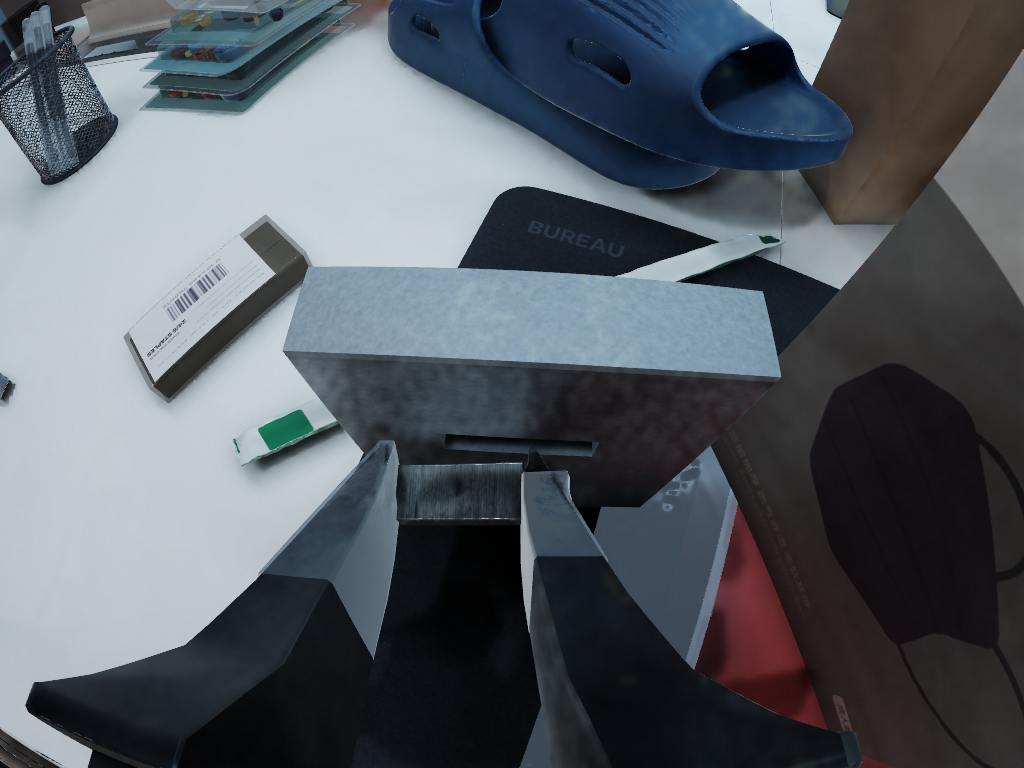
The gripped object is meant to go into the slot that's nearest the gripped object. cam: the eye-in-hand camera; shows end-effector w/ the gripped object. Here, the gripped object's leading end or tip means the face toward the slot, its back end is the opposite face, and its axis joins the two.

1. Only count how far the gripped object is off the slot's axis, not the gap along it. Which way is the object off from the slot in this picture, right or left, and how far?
Left, 13.0 mm
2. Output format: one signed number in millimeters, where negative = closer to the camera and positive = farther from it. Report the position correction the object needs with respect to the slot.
-3.0
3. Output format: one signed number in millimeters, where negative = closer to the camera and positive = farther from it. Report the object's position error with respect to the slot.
3.0
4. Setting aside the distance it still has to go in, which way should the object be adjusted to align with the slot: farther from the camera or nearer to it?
Nearer
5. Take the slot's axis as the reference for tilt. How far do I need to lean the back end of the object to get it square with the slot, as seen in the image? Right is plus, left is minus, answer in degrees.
-2°
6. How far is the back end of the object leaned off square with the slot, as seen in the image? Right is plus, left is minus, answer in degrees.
2°
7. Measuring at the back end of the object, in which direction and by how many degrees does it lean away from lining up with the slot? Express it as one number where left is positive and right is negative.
-2°
